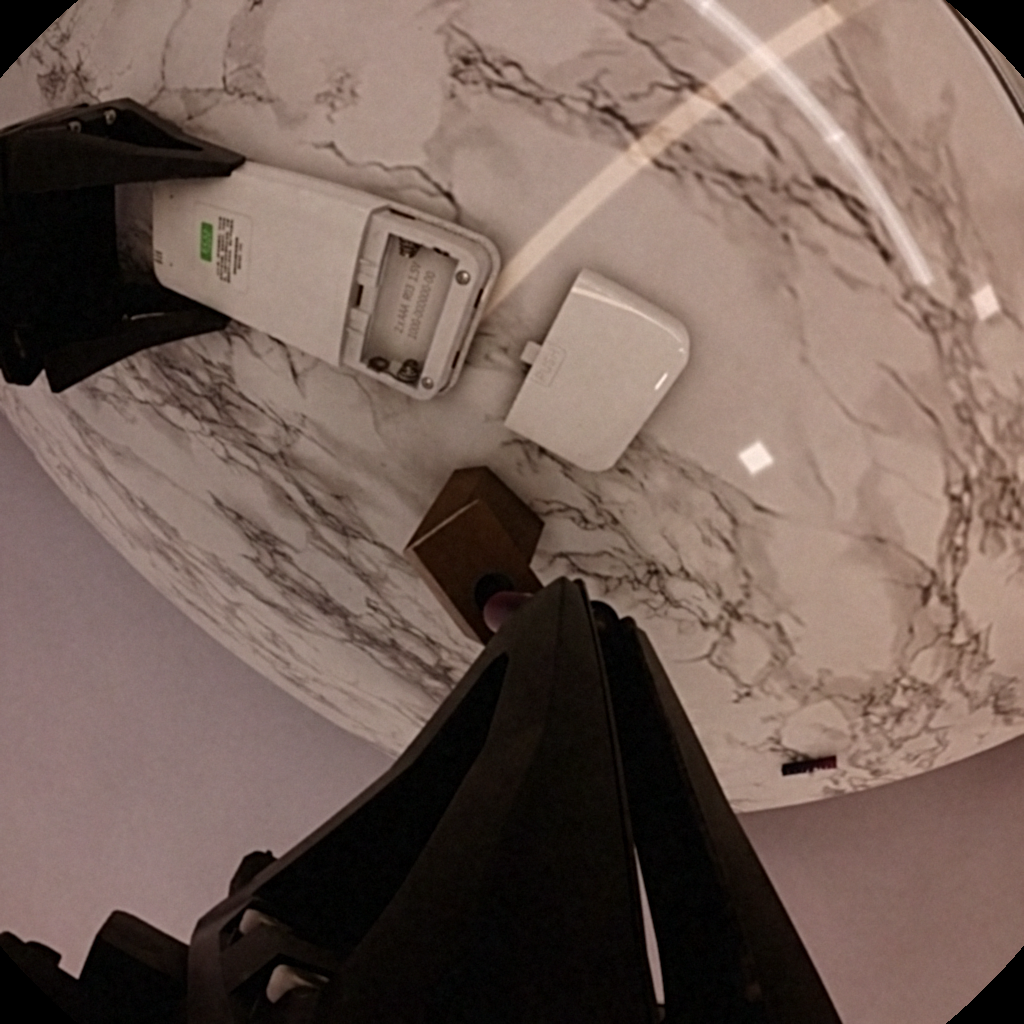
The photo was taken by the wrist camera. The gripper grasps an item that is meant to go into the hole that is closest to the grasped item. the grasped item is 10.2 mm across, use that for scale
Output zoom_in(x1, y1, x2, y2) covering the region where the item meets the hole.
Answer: zoom_in(430, 530, 570, 670)
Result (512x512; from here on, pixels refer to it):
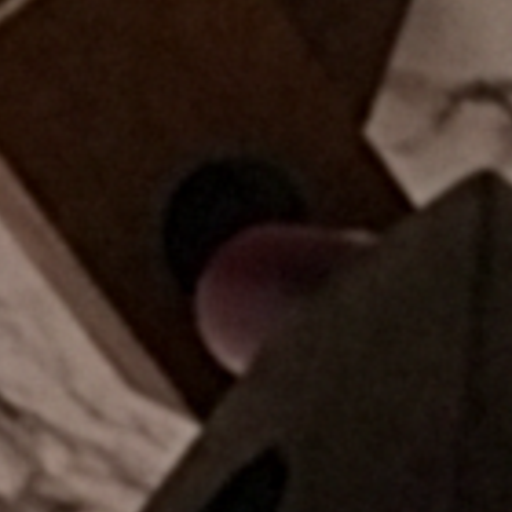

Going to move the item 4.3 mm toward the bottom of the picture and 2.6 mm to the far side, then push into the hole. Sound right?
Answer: No. That move goes the wrong way. Shift the item 4.3 mm toward the top of the picture and 2.6 mm to the far side. Then guide it straight in.

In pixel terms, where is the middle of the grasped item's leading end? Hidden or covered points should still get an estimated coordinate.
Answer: (267, 301)

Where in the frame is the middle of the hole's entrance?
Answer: (238, 234)

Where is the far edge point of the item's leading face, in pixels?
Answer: (338, 313)

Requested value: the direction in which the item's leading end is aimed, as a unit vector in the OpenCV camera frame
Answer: [-0.35, 0.12, 0.93]

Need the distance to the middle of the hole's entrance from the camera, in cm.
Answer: 12.8 cm

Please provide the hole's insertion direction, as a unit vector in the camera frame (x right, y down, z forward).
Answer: [-0.34, 0.13, 0.93]

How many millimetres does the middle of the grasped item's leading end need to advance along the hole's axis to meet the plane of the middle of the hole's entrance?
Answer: 16.7 mm

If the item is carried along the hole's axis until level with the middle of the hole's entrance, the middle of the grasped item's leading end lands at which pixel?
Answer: (195, 283)

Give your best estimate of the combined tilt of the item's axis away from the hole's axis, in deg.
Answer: 1
